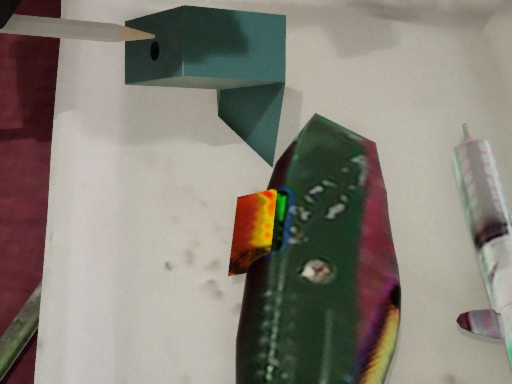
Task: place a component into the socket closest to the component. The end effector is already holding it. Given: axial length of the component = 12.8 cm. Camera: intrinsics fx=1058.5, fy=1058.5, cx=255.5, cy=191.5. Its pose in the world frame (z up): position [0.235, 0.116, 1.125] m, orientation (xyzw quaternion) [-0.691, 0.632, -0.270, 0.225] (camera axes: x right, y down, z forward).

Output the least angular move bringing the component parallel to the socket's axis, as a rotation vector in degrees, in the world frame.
[0, 0, 1]
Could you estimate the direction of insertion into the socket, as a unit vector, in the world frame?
[0.40, -0.86, -0.32]
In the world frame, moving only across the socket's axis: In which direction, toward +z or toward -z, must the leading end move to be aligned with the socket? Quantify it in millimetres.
5.9 mm -z
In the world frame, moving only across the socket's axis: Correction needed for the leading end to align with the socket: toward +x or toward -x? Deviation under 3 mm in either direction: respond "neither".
neither
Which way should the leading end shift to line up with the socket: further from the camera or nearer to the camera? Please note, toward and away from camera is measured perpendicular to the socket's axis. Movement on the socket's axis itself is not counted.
Further
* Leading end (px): (154, 36)
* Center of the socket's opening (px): (154, 50)
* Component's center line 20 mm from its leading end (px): (99, 31)
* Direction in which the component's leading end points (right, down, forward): [0.85, 0.00, 0.52]
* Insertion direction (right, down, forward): [0.85, -0.01, 0.53]
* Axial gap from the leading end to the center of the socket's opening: 2.5 mm
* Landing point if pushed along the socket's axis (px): (160, 37)
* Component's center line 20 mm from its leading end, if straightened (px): (99, 32)
